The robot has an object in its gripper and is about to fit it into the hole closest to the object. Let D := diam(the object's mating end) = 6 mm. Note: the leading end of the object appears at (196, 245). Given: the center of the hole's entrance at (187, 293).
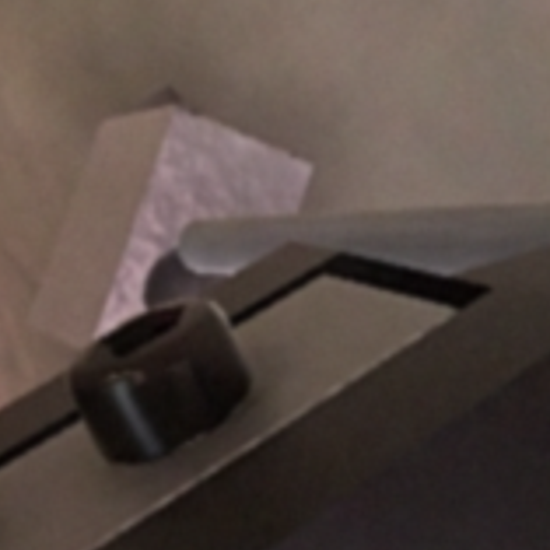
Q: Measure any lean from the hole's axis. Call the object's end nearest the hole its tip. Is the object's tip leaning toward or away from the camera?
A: It's leaning toward the camera.

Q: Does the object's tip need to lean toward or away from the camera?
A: It needs to lean away from the camera.

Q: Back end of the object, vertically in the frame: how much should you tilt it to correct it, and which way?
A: 3.7°, down

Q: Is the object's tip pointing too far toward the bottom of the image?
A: Yes

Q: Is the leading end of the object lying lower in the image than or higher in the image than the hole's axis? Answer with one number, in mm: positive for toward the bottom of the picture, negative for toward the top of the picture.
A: -5.8

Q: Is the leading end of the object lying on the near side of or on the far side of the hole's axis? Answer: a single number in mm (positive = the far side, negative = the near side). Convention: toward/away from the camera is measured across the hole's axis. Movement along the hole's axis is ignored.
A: -5.9

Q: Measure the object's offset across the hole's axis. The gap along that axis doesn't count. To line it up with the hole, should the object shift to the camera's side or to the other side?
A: the other side

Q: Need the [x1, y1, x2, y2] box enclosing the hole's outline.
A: [143, 246, 229, 341]

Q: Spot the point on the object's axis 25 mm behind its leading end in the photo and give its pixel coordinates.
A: (323, 243)

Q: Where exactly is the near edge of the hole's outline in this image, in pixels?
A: (143, 286)

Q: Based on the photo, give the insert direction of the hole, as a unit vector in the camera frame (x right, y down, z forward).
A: [-0.44, 0.05, 0.90]

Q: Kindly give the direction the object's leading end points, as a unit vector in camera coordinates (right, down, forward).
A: [-0.54, 0.09, 0.84]

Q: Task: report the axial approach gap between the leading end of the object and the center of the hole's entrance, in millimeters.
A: 15.1

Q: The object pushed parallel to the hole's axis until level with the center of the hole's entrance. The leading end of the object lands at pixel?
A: (152, 240)

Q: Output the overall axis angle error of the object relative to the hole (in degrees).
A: 7.1
